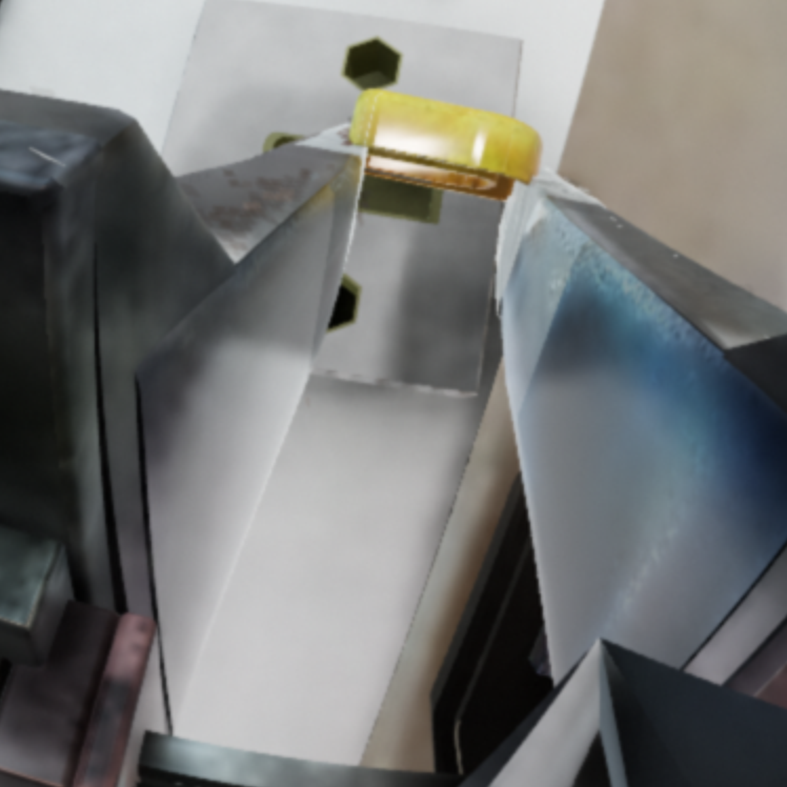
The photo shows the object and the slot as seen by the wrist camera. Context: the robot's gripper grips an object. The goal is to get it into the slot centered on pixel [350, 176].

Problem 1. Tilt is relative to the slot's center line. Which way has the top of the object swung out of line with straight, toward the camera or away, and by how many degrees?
Toward the camera, 9°
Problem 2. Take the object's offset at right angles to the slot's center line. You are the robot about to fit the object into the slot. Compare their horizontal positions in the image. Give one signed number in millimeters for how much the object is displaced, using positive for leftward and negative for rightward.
-12.8 mm
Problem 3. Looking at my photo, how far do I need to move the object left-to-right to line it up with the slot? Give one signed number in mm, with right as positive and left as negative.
-12.8 mm
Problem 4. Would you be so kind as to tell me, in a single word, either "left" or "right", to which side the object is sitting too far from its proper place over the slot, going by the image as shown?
right
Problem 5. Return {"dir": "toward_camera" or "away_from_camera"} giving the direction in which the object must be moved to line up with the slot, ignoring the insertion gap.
{"dir": "away_from_camera"}
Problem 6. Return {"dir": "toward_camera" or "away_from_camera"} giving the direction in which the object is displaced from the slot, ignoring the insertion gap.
{"dir": "toward_camera"}
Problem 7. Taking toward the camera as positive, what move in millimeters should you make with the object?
-3.3 mm
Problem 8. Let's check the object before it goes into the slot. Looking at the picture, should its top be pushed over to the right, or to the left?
Left
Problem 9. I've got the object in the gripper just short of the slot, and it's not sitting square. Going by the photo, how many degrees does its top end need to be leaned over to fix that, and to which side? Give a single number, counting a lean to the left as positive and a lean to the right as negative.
3°
